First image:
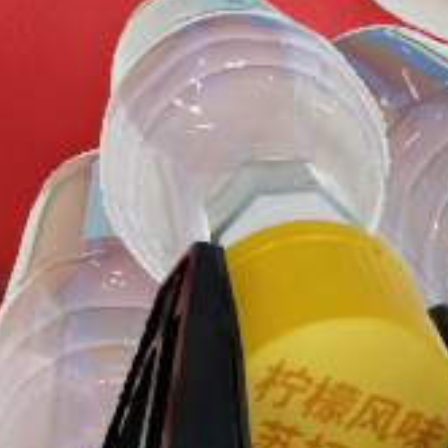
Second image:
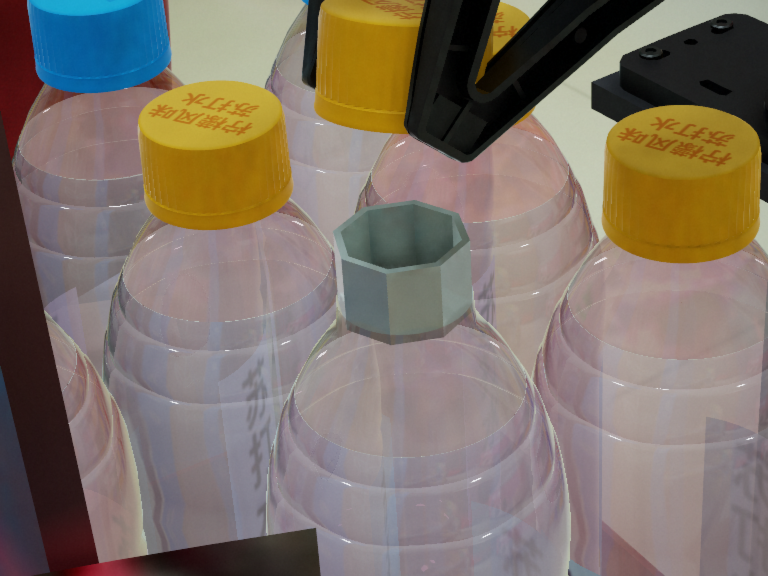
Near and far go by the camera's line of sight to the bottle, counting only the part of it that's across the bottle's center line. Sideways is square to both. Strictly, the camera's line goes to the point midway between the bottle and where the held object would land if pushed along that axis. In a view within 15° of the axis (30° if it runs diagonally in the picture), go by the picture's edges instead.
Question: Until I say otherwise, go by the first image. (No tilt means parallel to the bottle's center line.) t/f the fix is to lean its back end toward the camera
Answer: true
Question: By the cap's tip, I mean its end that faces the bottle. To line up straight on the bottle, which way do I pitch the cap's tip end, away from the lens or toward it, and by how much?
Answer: Away from the lens, 14°
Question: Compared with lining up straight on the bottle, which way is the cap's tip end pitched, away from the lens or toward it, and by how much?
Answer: Toward the lens, 14°
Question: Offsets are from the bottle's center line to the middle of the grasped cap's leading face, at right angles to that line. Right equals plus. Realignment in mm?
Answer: 2.6 mm
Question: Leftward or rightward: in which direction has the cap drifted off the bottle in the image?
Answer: Leftward
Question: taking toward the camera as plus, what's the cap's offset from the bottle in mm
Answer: +2.8 mm
